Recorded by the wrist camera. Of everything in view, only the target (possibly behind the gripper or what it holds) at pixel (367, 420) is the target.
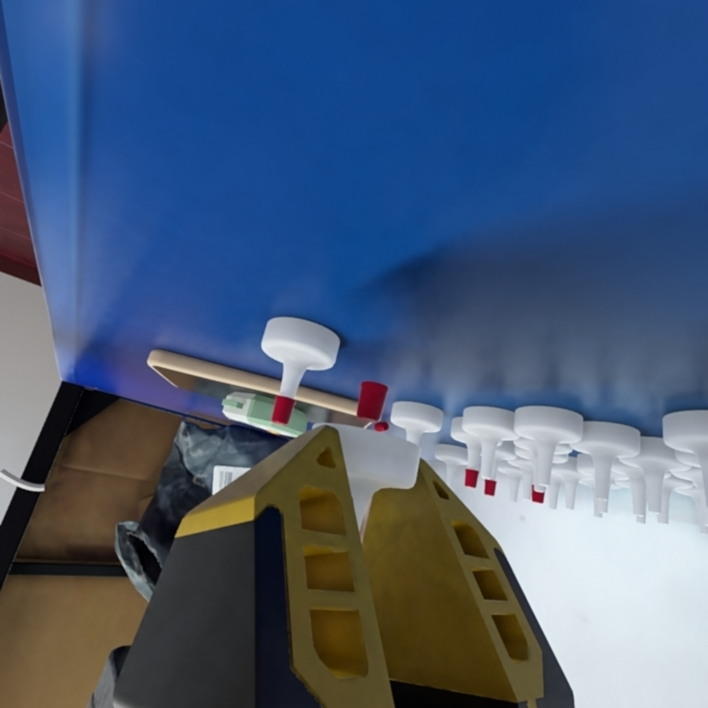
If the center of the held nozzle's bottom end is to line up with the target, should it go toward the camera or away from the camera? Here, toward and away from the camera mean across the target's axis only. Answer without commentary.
toward
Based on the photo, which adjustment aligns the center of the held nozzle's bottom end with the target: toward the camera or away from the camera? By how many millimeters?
toward, 3.6 mm
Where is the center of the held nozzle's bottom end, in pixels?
[366, 437]
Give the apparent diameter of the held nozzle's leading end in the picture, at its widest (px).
111 px
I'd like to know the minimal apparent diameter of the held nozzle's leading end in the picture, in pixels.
15 px
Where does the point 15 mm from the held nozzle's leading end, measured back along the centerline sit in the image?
[355, 490]
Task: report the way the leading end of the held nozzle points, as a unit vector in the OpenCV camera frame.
[0.22, -0.92, 0.32]
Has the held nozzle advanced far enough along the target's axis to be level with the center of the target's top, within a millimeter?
no
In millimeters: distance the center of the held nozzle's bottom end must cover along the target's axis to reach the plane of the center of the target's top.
4.4 mm
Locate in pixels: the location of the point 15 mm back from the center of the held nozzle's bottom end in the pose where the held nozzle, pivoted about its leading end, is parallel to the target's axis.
[355, 490]
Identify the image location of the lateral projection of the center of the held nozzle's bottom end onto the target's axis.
[364, 435]
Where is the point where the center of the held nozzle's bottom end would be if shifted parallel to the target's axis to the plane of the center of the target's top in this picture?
[369, 422]
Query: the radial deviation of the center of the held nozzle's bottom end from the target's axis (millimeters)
3.6 mm
